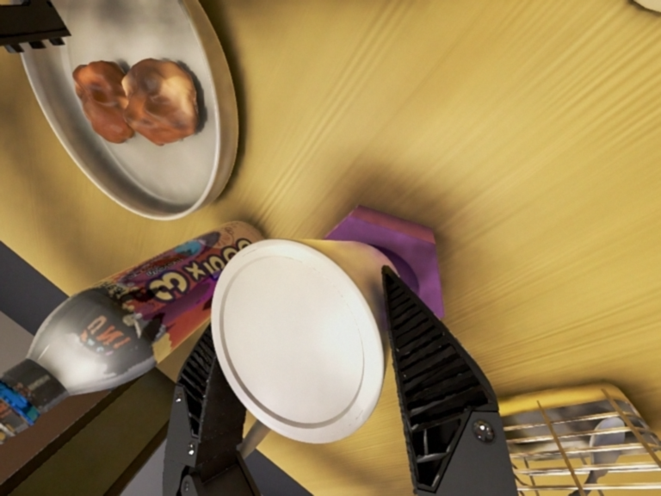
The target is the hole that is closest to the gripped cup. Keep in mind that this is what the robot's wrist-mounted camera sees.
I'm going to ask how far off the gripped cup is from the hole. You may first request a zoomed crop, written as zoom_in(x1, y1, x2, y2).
zoom_in(130, 140, 450, 460)
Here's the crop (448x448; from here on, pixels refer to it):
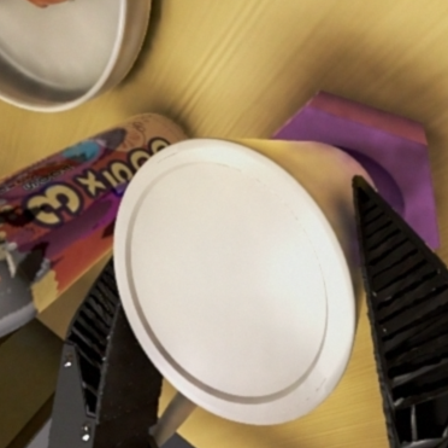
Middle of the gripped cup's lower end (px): (311, 209)
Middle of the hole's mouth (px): (333, 206)
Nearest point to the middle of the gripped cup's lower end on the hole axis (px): (329, 219)
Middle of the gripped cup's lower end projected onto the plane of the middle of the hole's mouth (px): (316, 196)

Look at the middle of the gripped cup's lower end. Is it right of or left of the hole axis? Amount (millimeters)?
Left, 11 mm

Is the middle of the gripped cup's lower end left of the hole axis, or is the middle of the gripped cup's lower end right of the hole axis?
Left

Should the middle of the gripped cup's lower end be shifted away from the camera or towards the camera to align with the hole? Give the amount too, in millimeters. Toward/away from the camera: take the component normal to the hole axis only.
Away, 2 mm

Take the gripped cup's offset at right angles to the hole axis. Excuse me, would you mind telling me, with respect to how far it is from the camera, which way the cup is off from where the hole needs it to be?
Too near the camera

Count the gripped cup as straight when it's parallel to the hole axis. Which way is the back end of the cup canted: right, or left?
It's canted left.

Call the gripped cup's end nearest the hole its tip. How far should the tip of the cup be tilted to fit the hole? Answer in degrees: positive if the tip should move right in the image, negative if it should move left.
-10.9°

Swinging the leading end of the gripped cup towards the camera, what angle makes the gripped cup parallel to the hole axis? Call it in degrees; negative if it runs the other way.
17.4
